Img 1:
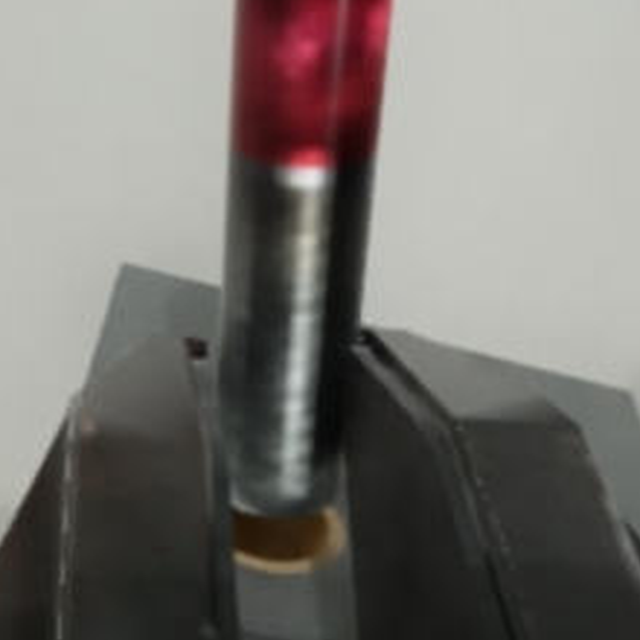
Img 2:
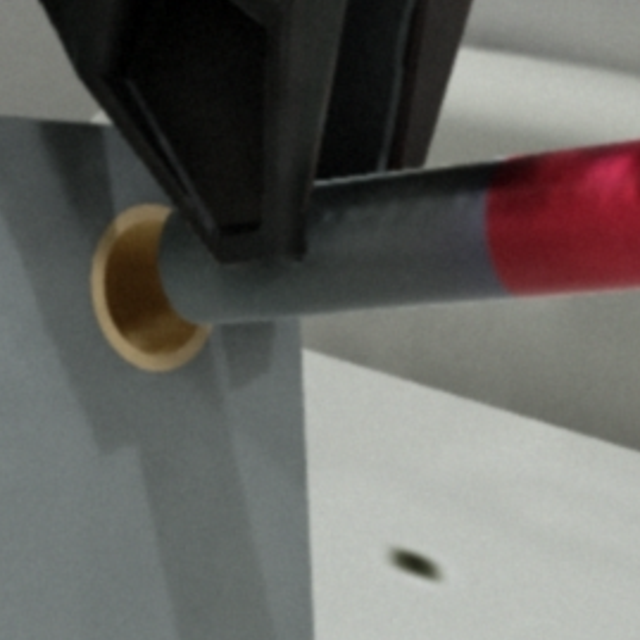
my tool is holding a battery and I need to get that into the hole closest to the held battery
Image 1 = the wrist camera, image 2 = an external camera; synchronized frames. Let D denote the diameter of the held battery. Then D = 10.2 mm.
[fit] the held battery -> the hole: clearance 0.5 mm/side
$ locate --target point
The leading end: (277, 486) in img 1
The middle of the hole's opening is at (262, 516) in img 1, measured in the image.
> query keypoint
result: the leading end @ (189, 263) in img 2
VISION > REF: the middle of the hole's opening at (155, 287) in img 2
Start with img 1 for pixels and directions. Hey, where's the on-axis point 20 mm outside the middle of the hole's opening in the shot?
(332, 307)
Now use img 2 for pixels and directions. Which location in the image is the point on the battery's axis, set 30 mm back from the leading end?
(533, 226)
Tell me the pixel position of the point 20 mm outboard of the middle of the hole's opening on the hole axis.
(333, 265)
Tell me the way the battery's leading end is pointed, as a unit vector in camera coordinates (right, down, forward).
[-0.73, 0.05, 0.69]
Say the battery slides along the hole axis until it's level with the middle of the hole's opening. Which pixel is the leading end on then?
(153, 267)
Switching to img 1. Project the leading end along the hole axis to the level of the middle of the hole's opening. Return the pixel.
(263, 528)
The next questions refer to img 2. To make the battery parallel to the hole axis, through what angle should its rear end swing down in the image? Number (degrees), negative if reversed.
-1
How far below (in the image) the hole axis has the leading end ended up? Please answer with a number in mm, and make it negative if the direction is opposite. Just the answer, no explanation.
-2
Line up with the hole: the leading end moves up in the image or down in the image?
Down
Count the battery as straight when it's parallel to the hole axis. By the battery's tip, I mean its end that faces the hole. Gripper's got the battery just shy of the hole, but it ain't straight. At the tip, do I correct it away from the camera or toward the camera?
Away
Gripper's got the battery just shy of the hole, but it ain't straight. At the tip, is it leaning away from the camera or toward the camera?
Toward
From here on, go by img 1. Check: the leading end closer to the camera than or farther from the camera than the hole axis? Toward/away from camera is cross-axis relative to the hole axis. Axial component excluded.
Closer
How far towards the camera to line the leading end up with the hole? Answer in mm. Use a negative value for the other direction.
-2
